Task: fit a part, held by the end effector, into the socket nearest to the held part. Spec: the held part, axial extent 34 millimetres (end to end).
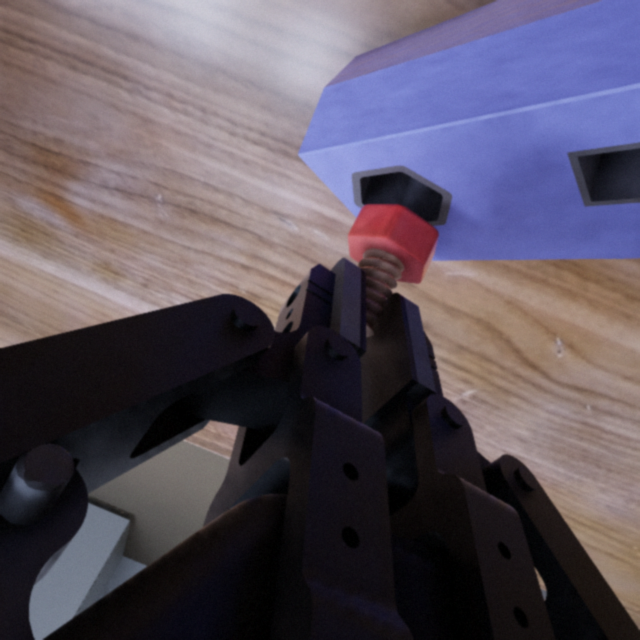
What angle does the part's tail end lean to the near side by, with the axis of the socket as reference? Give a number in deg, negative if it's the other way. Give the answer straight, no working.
0
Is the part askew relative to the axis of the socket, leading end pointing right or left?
right
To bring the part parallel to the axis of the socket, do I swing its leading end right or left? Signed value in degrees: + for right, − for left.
-8
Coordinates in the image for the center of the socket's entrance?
[399, 199]
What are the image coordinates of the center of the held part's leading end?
[401, 225]
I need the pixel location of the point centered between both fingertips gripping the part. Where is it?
[357, 319]
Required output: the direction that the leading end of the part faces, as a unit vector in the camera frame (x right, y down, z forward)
[0.44, -0.86, 0.26]
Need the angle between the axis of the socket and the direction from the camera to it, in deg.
59 degrees
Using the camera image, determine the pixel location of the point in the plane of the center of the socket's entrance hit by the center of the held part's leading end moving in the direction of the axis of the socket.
[408, 202]
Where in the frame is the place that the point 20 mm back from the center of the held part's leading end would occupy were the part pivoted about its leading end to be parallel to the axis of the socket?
[382, 288]
